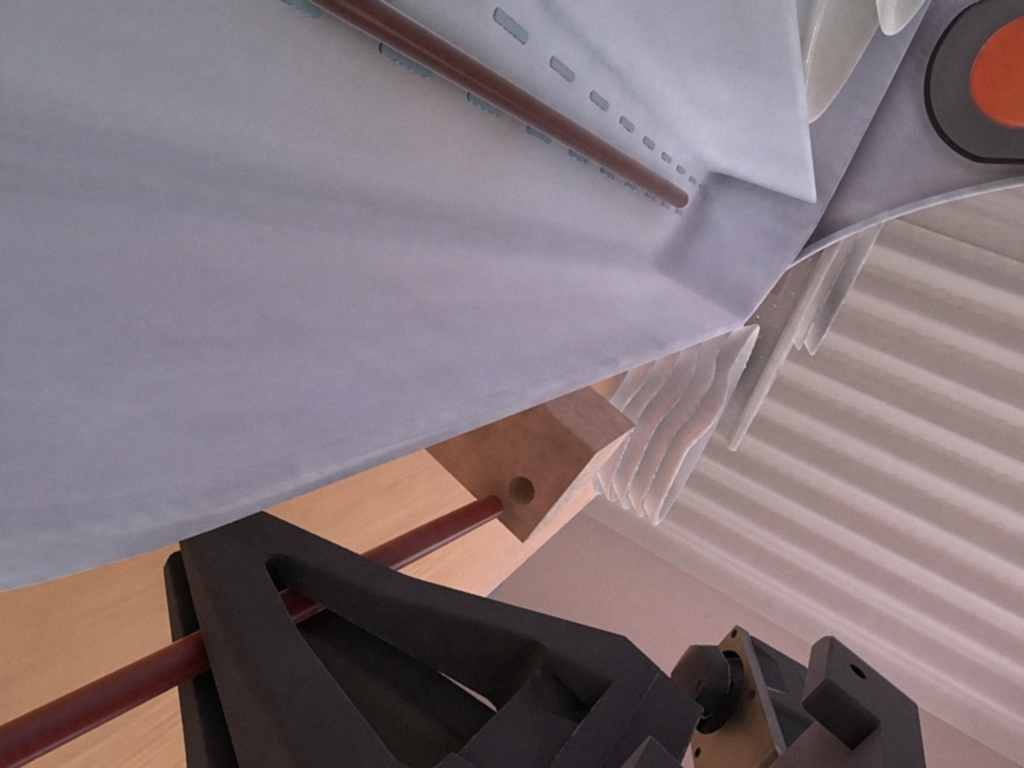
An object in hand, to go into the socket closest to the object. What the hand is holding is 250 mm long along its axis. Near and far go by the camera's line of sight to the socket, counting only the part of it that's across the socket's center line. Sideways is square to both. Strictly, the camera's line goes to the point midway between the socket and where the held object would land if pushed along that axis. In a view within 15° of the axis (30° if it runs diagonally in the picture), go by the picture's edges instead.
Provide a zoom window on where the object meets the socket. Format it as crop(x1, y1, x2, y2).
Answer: crop(400, 410, 550, 560)
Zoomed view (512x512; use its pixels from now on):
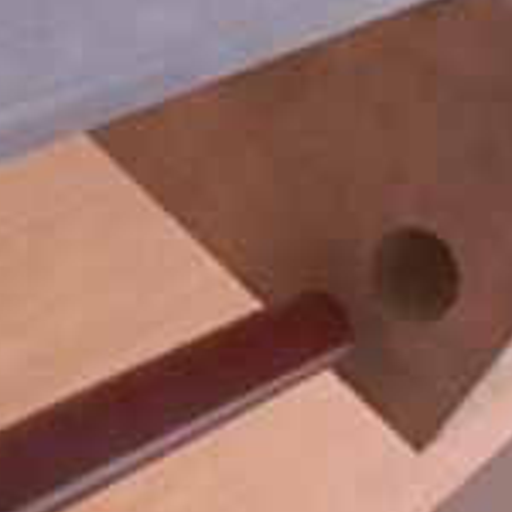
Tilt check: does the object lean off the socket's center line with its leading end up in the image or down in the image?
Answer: down
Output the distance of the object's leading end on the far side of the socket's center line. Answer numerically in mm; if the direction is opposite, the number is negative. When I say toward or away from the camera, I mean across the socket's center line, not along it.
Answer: 8.9
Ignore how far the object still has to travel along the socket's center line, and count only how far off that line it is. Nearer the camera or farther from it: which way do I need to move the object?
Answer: Nearer the camera.
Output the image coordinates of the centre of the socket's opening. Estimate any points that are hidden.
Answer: (414, 275)
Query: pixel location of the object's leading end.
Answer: (316, 327)
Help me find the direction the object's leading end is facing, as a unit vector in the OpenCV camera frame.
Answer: [0.46, -0.08, 0.89]
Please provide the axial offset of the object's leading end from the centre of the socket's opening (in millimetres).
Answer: 2.4 mm
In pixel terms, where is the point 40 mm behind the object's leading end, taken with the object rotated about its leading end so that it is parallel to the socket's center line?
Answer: (34, 507)
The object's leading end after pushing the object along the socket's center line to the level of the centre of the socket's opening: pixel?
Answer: (329, 319)
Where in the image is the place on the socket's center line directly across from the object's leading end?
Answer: (401, 283)
